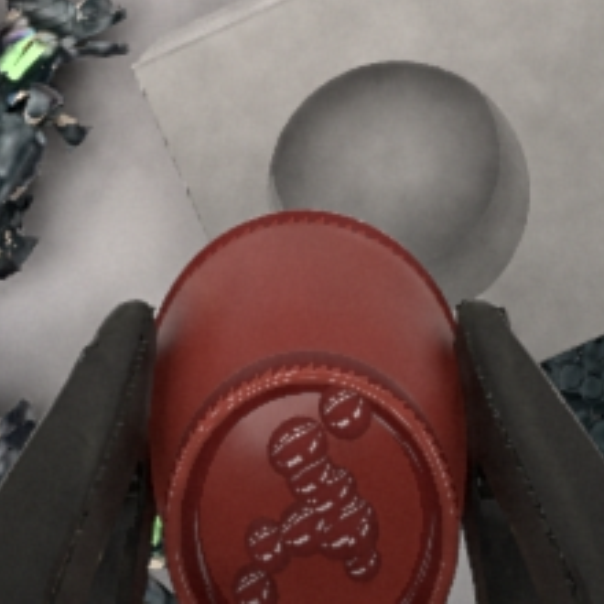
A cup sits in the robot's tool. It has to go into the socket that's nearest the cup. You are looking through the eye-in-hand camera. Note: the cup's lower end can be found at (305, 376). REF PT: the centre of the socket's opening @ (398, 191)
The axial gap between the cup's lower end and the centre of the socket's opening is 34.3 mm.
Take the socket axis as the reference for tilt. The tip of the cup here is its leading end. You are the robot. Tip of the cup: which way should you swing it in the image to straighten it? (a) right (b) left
a
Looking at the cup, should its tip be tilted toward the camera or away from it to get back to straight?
toward
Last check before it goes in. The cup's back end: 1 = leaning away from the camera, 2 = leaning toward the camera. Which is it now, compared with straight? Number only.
2
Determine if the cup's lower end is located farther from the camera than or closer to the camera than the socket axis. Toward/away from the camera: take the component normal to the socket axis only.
farther
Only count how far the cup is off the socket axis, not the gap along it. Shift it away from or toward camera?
Toward
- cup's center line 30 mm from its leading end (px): (310, 516)
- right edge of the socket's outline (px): (527, 169)
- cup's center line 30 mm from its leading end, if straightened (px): (310, 585)
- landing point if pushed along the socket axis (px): (301, 253)
